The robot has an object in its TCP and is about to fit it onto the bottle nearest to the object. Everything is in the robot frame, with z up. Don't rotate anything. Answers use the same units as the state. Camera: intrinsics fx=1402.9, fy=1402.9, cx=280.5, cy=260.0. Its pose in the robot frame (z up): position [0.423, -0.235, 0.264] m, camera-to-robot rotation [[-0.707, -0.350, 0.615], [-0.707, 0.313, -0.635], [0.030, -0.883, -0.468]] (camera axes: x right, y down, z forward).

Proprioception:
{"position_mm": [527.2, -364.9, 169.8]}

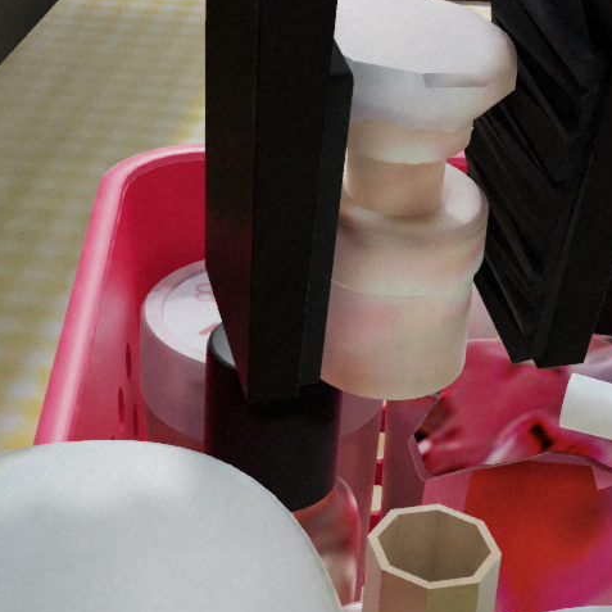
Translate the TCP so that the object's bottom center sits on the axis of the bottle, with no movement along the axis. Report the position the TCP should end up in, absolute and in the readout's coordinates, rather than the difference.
[518.7, -370.3, 169.8]
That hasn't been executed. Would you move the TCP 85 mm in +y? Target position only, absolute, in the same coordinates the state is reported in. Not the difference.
[527.2, -279.9, 169.8]
